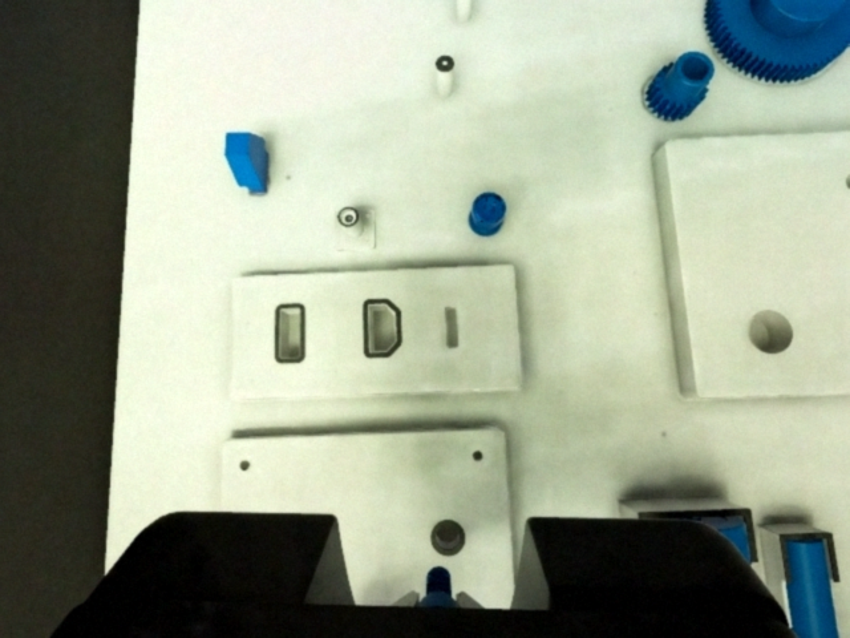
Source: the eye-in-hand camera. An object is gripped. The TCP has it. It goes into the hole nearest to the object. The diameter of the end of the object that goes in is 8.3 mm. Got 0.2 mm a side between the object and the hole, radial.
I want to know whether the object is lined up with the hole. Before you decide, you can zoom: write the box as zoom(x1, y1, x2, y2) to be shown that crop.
zoom(370, 498, 510, 638)
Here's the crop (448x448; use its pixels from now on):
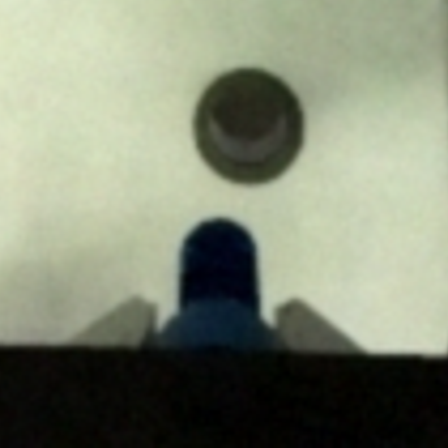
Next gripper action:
Tilt the object's rear end 8.0° to the near side, pivoting on its leading end. Shift the object 4.0 mm right and 8.9 mm to the near side. Then guide it straight in.
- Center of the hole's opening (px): (248, 126)
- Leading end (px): (219, 254)
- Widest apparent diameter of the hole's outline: 80 px
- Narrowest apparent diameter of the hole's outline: 76 px
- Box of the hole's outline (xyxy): [210, 86, 286, 166]
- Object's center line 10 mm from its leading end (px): (217, 305)
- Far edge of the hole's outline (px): (250, 167)
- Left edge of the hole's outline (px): (210, 128)
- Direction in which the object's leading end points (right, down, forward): [0.04, 0.02, 1.00]
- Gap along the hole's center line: 13.9 mm
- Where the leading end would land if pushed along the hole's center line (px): (218, 209)
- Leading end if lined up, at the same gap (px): (251, 164)
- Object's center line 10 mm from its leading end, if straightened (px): (219, 291)
